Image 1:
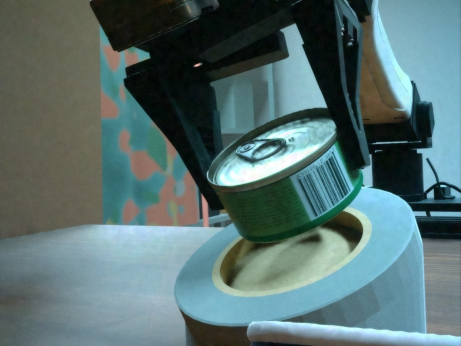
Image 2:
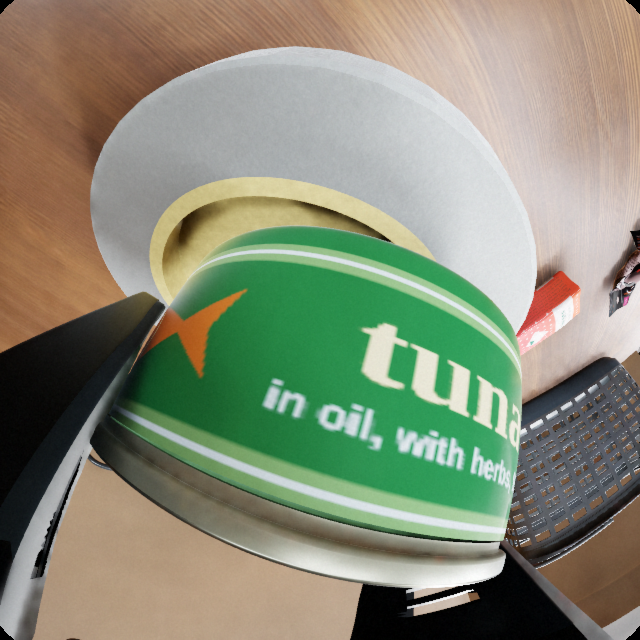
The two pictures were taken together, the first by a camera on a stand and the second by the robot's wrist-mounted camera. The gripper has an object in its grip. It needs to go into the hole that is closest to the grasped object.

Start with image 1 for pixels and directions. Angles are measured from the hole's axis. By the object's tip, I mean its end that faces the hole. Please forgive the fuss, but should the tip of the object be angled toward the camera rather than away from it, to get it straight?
Yes

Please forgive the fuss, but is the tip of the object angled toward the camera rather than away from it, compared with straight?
No

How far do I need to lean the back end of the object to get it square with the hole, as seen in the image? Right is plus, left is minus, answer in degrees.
6°

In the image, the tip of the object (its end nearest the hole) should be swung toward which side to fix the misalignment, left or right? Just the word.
left

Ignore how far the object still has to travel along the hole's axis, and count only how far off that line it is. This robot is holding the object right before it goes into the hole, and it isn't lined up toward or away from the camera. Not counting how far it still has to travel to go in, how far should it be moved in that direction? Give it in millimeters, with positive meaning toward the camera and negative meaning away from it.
+15.4 mm

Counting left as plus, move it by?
13.0 mm
